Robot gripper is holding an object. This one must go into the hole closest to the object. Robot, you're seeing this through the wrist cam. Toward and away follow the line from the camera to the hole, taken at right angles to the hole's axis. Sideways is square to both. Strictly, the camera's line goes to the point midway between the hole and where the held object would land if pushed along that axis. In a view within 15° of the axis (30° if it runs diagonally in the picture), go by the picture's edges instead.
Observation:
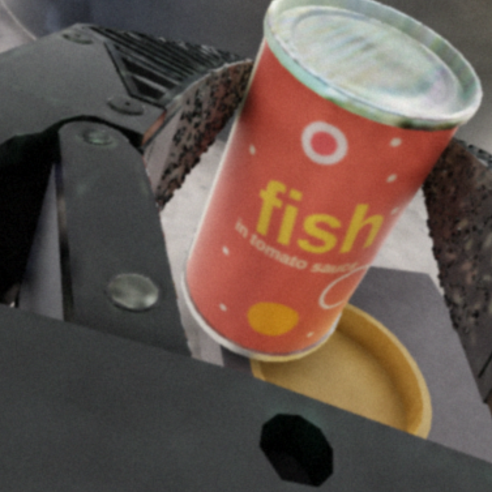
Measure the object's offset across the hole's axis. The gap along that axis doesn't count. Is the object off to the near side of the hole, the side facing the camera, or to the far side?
far
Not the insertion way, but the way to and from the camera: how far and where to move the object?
6.5 mm closer to the camera
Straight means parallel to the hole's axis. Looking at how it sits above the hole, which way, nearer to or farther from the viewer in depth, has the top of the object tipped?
Toward the viewer
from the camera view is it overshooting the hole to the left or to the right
to the left
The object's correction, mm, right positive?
31.8 mm
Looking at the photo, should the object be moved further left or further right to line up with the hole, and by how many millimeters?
Further right, 31.8 mm
